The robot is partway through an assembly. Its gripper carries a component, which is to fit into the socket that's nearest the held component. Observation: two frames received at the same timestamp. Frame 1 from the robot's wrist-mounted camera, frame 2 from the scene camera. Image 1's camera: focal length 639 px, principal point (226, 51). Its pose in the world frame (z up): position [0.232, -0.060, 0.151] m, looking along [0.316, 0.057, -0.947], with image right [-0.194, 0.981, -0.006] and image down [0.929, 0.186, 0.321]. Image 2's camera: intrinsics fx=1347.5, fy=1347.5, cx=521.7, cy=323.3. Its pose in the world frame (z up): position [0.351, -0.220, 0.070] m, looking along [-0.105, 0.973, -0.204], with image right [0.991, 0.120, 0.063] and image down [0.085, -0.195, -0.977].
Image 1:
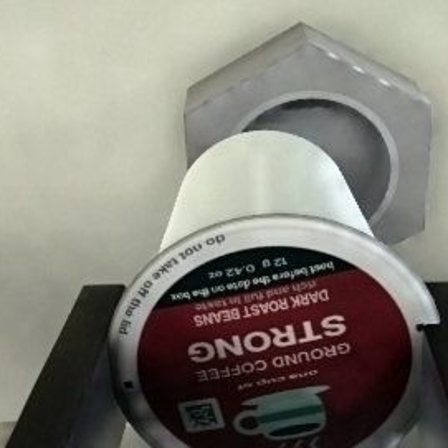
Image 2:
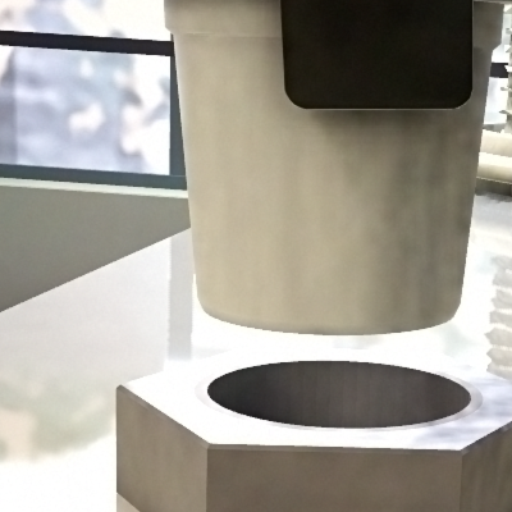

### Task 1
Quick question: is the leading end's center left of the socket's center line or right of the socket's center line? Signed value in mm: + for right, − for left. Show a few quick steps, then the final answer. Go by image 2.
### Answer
Leading end at (330, 310), socket at (340, 391)
Gap along the axis ≈ 14.7 mm
Pushed straight in, it lands at (326, 411)
Its miss has a component of 13.1 px left
Scale that way ≈ 6.85 px/mm
Offset = 13.1 / 6.85 = 1.9 mm
=> -1.9
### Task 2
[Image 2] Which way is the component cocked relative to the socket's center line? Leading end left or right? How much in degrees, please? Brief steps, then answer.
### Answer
Leading end at (330, 310)
20 mm back along its center line: (333, 168)
If it were straight, that would be at (335, 168)
The difference has a component of 2.0 px left
At about 7.33 px/mm, that's 2.0 / 7.33 = 0.3 mm
Its tail end leans asin(0.3 / 20) = 1° that way, so its leading end points right
=> 1° right
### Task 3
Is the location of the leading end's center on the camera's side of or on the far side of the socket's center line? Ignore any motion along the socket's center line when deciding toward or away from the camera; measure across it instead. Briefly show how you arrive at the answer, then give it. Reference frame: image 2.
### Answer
Image 2: leading end at (330, 310), socket at (340, 391)
Image 1: leading end at (262, 204), socket at (308, 175)
Let g be the gap along the axis, d the offset away from image 2's camera, and s the offset to the right in image 2
s ≈ -1.9 mm
In image 2 it looks 11.3 mm out along the axis: 0.97 g + 0.26 d = 11.3
In image 1 it looks -10.9 mm across the axis (right is positive): 0.98 d - 0.18 s = -10.9
Solving: g = 14.7 mm, d = -11.5 mm
=> camera's side
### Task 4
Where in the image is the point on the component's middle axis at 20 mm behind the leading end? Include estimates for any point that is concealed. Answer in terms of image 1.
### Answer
(267, 262)
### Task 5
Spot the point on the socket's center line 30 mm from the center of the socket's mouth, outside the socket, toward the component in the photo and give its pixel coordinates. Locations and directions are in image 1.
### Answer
(325, 253)
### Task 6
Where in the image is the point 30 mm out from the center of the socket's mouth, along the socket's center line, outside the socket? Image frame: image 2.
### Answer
(347, 193)
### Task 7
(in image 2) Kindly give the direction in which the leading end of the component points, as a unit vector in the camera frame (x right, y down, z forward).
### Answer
[-0.05, 0.98, 0.21]
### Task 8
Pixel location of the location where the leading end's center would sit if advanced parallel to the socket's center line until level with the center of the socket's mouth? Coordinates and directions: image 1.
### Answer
(259, 170)
